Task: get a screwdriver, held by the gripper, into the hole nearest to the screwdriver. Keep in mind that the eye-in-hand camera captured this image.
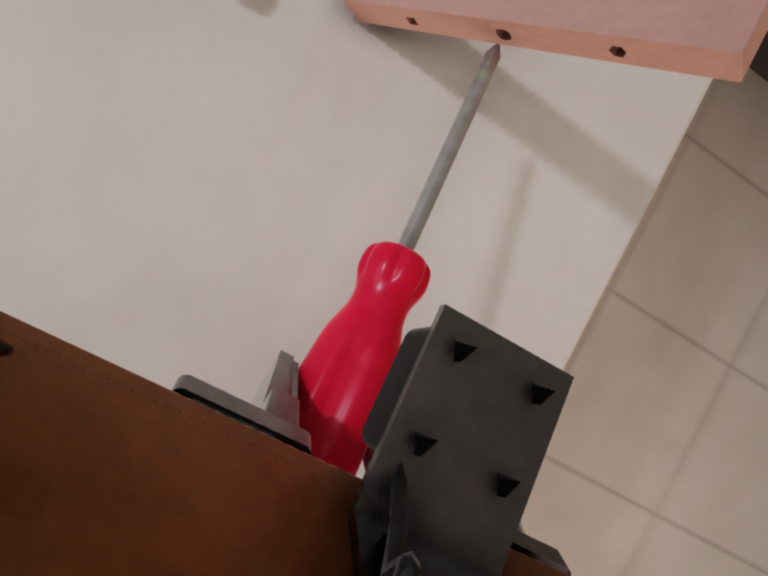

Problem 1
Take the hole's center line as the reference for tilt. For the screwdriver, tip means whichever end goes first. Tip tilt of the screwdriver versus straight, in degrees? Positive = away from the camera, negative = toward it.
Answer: +15°

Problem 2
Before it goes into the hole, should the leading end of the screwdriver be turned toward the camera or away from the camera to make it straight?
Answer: toward

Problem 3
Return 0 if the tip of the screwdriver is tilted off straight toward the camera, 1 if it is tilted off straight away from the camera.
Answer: 1

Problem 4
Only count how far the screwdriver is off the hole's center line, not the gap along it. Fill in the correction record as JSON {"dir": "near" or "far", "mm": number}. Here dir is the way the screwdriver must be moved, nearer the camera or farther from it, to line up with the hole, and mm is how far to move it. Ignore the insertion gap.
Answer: {"dir": "near", "mm": 2.0}

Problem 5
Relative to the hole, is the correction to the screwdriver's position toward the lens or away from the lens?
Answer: Toward the lens

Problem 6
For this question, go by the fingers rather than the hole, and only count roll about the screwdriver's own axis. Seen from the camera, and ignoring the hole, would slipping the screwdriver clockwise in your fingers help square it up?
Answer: No

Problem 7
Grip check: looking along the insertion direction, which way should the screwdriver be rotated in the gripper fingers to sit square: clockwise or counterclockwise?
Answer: Counterclockwise

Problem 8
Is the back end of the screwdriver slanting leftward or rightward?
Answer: It slants rightward.

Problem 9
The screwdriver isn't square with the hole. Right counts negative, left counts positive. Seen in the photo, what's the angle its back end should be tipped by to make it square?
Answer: 3°
